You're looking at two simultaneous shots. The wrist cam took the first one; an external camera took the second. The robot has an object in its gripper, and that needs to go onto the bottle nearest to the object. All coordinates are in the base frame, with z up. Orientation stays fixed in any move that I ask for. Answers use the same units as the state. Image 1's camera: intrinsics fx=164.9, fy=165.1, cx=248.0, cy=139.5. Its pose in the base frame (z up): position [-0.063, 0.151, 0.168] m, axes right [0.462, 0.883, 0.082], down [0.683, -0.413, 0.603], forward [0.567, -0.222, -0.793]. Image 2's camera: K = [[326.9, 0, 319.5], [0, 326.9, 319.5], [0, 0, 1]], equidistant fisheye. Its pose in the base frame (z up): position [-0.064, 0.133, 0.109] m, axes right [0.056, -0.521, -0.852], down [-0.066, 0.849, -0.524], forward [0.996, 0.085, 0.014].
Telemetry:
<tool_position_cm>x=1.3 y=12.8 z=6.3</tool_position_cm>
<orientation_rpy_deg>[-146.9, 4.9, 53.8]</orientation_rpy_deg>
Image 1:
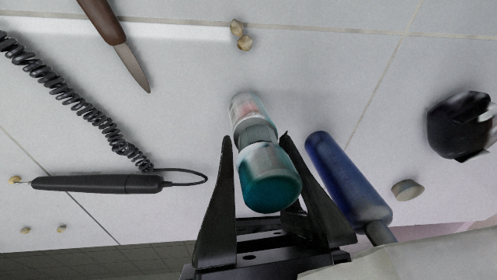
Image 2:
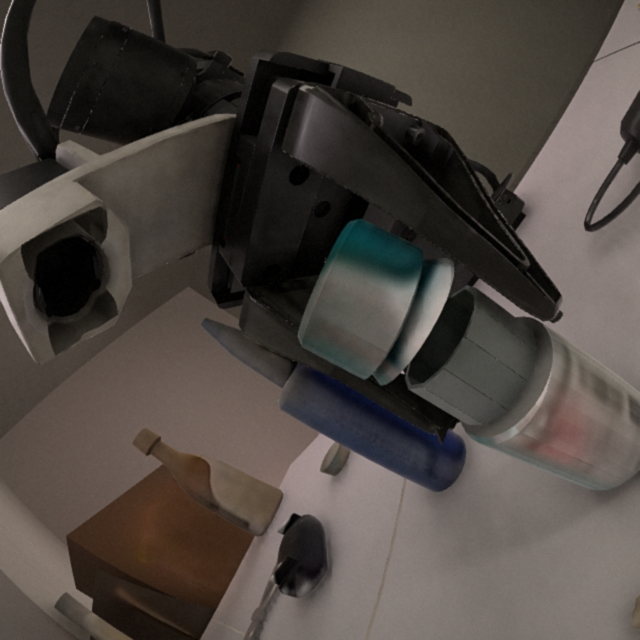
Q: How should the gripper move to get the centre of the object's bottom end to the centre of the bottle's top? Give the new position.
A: x=1.2 y=12.9 z=5.5
